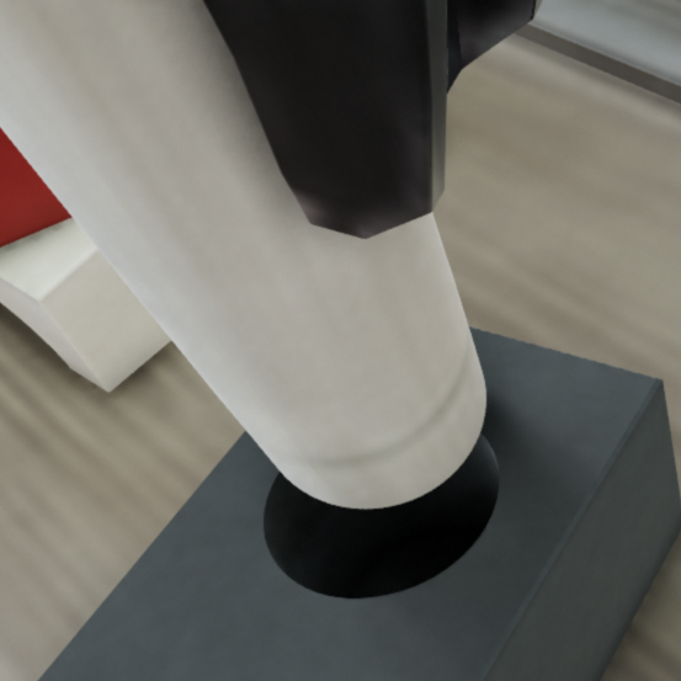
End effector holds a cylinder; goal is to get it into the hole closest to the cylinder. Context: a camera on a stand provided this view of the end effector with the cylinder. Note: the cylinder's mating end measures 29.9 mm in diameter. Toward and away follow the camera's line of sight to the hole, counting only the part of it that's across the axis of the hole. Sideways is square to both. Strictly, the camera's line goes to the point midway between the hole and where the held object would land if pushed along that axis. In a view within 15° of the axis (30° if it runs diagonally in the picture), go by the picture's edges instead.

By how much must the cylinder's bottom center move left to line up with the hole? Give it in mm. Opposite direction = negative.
+4
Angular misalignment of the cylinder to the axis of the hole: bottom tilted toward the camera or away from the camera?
Away
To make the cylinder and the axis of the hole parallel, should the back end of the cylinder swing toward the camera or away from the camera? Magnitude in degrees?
17 degrees away
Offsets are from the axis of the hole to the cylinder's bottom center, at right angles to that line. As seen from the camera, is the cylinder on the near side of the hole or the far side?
far
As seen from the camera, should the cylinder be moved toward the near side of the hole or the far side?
near
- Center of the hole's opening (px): (380, 495)
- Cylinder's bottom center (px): (374, 406)
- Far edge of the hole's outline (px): (343, 417)
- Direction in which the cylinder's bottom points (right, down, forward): [0.04, 0.37, 0.93]
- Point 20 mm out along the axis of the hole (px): (329, 395)
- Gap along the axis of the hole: 8 mm
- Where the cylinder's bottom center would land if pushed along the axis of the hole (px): (392, 443)
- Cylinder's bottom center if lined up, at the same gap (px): (361, 458)
